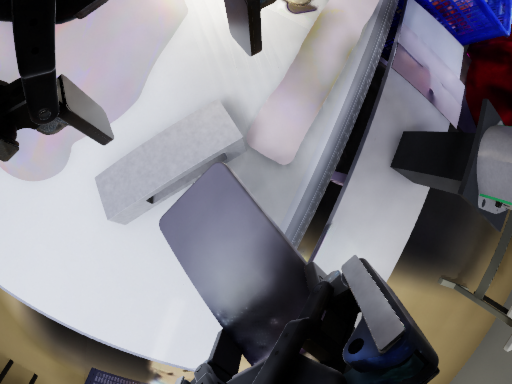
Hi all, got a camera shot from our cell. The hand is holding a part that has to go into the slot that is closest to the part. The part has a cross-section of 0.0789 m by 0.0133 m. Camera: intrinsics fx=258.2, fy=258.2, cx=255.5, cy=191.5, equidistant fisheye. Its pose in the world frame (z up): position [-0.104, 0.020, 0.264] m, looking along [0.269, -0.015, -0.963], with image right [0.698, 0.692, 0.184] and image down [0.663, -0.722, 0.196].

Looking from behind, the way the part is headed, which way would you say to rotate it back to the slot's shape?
Clockwise.
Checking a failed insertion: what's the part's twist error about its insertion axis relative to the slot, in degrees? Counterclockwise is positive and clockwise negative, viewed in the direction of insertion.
15.8°
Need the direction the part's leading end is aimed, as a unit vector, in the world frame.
[-0.80, 0.11, -0.59]
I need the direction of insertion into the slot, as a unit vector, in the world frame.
[-0.82, 0.24, -0.51]
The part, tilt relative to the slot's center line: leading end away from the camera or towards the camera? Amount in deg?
Away, 6.9 deg
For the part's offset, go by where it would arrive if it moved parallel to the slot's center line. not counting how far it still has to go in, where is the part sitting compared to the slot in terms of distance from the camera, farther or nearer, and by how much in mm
nearer, 5.2 mm
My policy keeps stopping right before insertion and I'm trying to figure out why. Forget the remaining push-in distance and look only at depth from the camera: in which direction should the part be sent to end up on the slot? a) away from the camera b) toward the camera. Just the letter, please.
a
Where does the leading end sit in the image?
(189, 192)
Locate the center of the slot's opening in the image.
(186, 179)
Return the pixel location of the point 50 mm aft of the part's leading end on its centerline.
(221, 241)
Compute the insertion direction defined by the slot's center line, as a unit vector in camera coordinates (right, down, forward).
[-0.50, -0.82, 0.27]
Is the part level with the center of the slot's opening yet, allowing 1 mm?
No
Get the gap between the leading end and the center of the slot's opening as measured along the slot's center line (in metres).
0.0143 m
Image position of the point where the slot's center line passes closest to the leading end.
(193, 192)
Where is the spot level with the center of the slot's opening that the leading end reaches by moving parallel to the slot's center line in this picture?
(182, 178)
